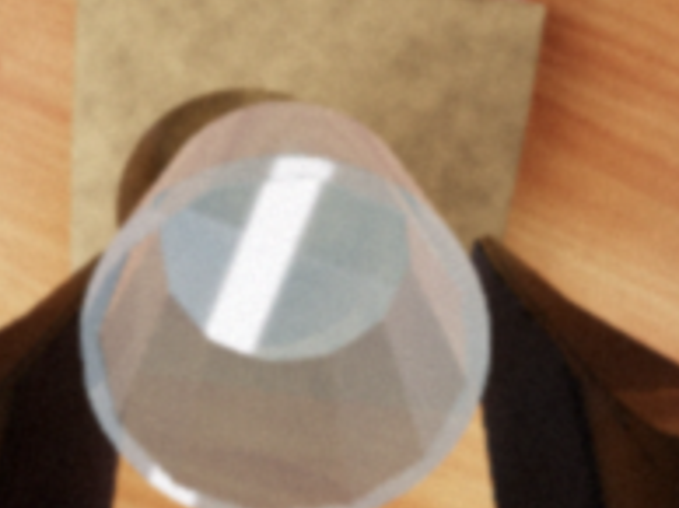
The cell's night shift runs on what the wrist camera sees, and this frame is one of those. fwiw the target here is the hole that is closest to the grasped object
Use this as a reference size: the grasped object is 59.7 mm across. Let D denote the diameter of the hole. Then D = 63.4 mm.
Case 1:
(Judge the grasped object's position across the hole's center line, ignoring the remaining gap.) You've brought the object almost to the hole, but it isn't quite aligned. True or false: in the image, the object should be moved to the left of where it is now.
True
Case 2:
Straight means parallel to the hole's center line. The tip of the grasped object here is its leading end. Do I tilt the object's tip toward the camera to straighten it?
Yes.
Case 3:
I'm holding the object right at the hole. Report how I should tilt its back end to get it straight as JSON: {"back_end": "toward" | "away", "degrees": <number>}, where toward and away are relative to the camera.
{"back_end": "away", "degrees": 7.7}
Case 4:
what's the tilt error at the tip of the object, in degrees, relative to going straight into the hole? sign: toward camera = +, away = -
-7.7°
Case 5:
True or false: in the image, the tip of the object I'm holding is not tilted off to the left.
False
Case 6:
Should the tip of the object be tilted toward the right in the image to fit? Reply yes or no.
yes
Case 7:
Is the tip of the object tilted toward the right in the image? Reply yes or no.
no
